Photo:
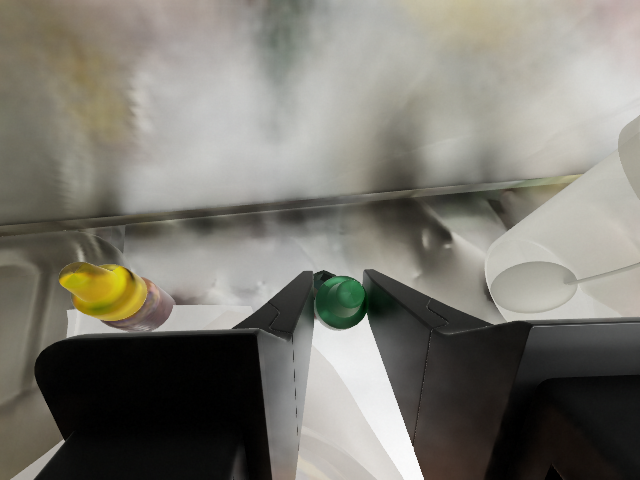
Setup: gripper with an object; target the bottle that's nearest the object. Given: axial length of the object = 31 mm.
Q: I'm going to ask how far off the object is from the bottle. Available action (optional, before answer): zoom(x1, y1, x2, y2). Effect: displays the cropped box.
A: zoom(290, 260, 410, 380)
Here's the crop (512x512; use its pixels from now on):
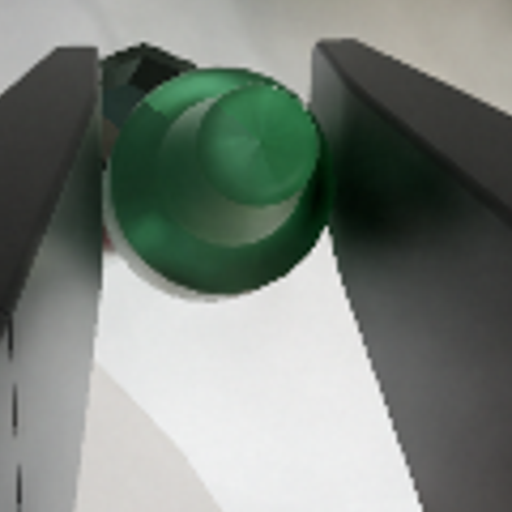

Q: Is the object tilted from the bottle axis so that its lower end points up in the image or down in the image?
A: Up

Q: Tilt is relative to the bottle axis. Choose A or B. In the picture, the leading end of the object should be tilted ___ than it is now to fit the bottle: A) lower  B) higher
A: A

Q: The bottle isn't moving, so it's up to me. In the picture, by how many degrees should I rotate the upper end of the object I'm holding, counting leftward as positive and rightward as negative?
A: -8.9°

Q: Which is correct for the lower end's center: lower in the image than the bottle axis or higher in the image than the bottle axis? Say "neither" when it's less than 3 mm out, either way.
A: Lower

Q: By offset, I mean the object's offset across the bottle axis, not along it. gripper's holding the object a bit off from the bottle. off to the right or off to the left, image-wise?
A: to the right
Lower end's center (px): [205, 194]
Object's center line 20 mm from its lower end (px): [225, 160]
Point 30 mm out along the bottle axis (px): [214, 23]
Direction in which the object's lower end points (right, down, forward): [-0.02, 0.37, 0.93]
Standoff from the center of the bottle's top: 5.1 mm
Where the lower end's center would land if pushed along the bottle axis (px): [193, 203]
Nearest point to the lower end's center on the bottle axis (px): [154, 103]
